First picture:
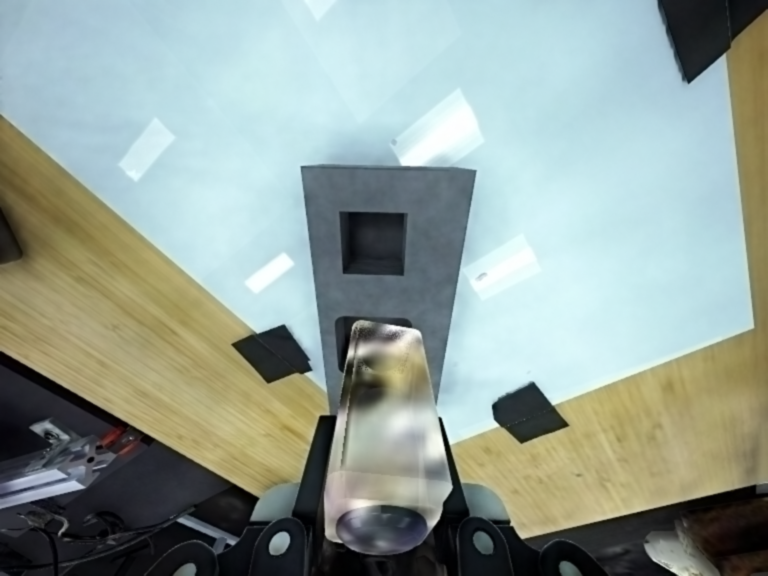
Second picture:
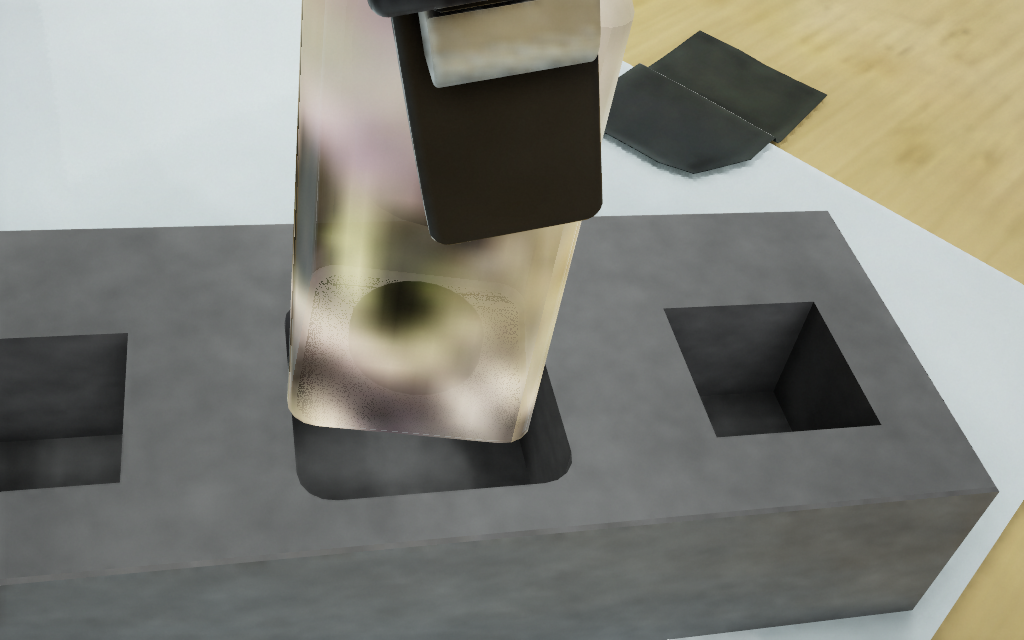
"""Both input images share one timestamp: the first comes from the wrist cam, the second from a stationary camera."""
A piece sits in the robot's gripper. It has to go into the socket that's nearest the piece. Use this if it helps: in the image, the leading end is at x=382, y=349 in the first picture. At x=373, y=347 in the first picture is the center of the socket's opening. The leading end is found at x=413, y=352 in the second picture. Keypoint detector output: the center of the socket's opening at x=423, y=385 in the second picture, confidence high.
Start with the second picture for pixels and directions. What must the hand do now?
Swing the piece's tail end 2° toward the camera, pivoting on its leading end. Twist it 11° counterclockwise, as seen from its tail end. Move the piece 2.2 mm right and 4.9 mm toward the camera. Then slide it straight in.
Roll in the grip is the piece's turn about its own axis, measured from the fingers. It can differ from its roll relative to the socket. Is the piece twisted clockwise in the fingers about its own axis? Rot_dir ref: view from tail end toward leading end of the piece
Yes
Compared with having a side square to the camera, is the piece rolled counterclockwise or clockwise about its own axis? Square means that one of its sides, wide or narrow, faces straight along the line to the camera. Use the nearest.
Counterclockwise
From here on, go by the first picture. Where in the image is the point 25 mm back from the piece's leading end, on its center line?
x=382, y=385
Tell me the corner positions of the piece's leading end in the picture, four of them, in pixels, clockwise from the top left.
x=354, y=317, x=423, y=329, x=405, y=377, x=344, y=368
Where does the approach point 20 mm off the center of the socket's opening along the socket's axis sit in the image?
x=370, y=373
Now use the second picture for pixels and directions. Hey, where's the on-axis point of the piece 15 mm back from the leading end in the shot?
x=423, y=285
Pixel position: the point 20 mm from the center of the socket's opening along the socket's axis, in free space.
x=433, y=298
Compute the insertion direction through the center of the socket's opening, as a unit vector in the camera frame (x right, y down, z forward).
[-0.13, 0.71, 0.69]
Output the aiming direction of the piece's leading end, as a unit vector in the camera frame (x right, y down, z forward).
[-0.16, 0.73, 0.67]
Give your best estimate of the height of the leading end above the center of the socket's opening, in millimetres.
2.5 mm
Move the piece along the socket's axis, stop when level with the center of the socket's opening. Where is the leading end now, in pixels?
x=412, y=362
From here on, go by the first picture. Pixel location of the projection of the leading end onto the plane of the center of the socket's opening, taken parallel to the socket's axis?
x=382, y=346
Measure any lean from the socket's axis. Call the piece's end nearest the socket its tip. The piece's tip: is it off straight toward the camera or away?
Toward, by 2°.
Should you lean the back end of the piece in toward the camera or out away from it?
toward
